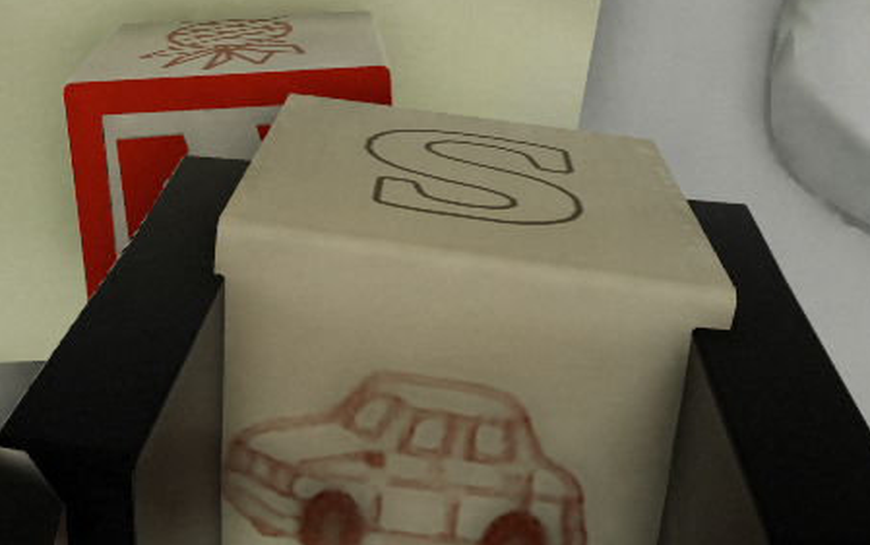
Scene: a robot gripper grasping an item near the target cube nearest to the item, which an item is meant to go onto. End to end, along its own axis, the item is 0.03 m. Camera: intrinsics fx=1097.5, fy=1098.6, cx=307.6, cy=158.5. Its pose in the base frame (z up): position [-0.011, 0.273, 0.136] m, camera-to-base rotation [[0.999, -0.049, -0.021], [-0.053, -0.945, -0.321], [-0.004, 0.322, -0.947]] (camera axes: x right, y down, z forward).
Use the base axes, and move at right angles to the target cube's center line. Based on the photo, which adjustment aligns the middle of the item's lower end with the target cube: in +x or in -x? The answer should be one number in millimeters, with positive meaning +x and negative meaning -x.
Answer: -18
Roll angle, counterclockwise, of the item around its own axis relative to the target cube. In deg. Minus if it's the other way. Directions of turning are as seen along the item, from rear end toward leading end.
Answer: -9
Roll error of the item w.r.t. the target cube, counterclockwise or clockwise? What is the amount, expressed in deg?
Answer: 9° clockwise
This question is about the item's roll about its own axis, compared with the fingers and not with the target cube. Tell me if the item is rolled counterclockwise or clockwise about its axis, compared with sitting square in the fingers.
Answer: Clockwise
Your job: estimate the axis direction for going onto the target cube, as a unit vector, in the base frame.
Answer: [0.00, 0.00, -1.00]
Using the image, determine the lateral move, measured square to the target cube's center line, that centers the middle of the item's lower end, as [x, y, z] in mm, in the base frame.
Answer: [-18.5, 2.6, 0.0]
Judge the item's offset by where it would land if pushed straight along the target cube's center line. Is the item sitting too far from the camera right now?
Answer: Yes
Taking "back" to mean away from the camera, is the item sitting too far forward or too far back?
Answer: too far back
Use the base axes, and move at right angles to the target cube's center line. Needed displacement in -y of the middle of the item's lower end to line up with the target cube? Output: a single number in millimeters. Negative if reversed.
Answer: -3
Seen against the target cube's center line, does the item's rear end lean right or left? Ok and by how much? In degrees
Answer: 7° left
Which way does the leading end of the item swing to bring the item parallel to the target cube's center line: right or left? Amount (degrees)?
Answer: 7° left
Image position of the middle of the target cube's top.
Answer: [237, 229]
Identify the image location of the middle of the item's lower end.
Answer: [444, 268]
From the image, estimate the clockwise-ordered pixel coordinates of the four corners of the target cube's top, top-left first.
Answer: [56, 81], [393, 64], [402, 365], [95, 379]
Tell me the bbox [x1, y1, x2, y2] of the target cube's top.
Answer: [56, 64, 402, 379]
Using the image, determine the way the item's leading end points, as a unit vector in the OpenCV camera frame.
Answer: [0.13, -0.33, 0.94]
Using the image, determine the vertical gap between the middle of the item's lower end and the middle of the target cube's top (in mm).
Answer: 5
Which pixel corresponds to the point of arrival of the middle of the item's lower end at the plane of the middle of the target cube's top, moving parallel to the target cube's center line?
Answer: [438, 246]
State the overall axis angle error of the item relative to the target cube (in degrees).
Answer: 7
